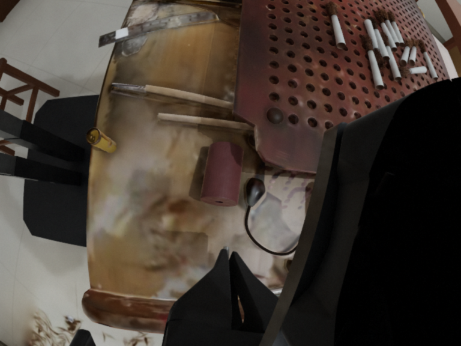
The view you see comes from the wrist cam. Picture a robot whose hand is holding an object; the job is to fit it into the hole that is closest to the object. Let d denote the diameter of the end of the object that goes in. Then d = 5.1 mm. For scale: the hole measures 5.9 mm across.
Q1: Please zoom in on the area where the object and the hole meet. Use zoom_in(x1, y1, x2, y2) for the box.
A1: zoom_in(190, 180, 290, 280)
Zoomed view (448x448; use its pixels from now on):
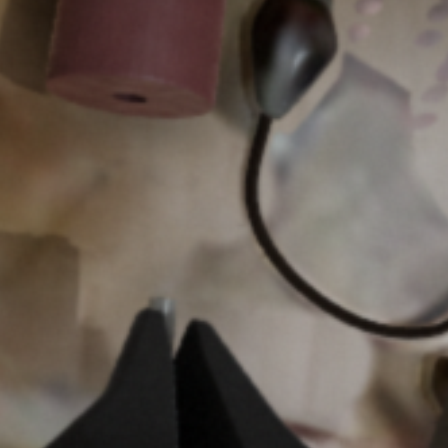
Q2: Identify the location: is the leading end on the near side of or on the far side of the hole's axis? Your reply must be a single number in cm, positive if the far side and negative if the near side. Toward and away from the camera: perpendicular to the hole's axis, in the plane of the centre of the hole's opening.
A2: -0.78
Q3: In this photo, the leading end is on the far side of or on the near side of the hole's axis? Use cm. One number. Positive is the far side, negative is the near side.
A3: -0.78
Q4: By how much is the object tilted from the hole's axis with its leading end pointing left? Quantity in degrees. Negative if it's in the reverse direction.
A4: 2.0
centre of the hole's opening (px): [129, 98]
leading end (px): [163, 298]
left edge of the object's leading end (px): [148, 297]
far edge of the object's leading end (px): [162, 298]
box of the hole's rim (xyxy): [111, 93, 147, 102]
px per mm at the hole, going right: 6.1
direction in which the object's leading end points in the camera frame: [0.09, -0.95, 0.31]
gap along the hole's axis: 3.19 cm
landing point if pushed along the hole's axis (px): [188, 94]
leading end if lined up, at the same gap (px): [102, 292]
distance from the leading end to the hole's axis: 1.21 cm
